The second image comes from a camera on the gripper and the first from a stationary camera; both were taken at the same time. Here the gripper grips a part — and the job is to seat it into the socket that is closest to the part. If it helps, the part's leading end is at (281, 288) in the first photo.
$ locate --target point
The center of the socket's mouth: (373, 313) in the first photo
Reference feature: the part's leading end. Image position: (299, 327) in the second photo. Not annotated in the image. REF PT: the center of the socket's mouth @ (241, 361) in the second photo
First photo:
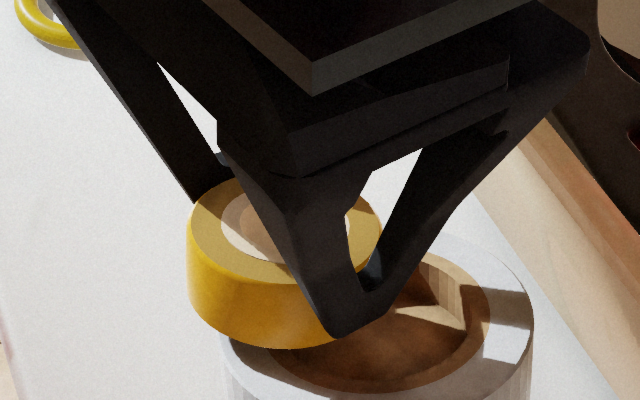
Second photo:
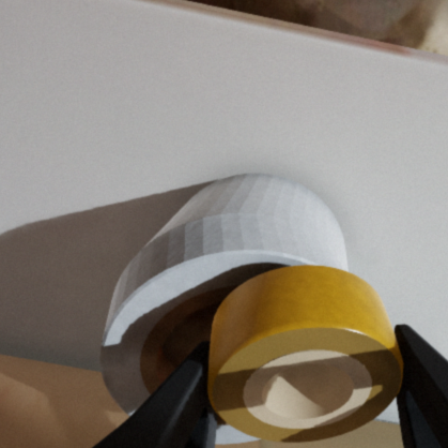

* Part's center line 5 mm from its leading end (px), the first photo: (282, 271)
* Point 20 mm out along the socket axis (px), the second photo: (248, 426)
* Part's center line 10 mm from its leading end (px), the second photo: (303, 360)
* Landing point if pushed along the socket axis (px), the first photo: (283, 305)
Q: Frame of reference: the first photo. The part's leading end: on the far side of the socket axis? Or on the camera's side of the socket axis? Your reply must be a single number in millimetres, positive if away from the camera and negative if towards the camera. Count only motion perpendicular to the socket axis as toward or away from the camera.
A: 5.1
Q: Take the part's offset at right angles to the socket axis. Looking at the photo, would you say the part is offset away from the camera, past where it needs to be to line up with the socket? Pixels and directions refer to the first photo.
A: Yes
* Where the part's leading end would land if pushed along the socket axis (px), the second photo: (295, 313)
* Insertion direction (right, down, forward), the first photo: [0.06, 0.83, 0.56]
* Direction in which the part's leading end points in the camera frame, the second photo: [-0.09, -0.59, 0.80]
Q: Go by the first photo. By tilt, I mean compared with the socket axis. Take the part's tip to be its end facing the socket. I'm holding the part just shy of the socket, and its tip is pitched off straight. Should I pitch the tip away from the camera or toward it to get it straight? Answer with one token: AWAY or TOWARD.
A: TOWARD
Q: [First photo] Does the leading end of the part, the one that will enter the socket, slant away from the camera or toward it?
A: away
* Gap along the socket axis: 5.1 mm
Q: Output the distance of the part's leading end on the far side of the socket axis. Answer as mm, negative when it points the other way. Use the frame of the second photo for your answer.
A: -13.2
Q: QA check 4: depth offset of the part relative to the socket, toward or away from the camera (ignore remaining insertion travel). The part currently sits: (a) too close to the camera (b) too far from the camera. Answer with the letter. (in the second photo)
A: a
